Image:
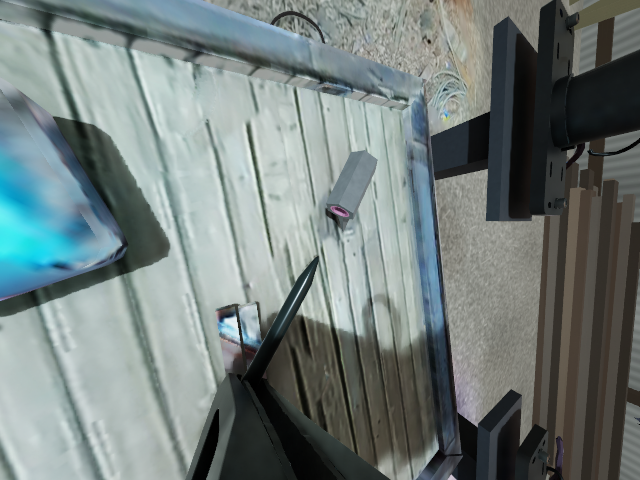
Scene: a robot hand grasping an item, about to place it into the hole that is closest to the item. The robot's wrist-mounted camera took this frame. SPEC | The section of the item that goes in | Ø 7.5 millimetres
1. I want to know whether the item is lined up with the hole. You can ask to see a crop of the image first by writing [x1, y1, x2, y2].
[240, 180, 410, 350]
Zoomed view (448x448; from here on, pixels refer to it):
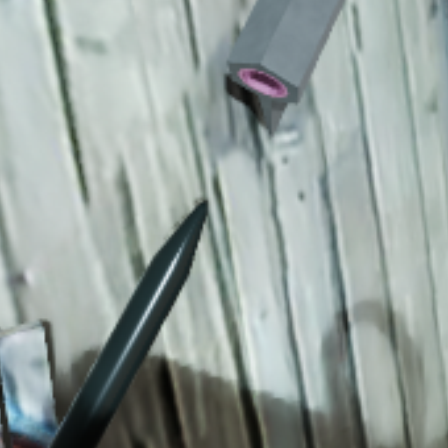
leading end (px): (207, 198)
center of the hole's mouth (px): (262, 83)
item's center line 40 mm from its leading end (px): (99, 397)
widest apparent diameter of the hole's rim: 46 px
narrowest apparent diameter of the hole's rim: 17 px
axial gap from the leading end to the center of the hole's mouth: 26.2 mm
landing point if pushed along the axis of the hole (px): (264, 77)
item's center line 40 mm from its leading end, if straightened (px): (107, 409)
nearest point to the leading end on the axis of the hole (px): (207, 200)

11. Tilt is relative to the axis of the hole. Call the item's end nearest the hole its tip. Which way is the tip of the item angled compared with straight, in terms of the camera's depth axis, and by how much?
Toward the camera, 4°

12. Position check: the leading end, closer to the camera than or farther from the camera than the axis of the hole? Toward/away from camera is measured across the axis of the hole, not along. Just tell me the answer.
closer

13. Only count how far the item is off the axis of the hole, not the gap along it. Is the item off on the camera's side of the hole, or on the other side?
the camera's side

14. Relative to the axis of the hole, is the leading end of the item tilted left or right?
right

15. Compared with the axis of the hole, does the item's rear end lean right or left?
left
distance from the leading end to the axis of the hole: 3.1 mm
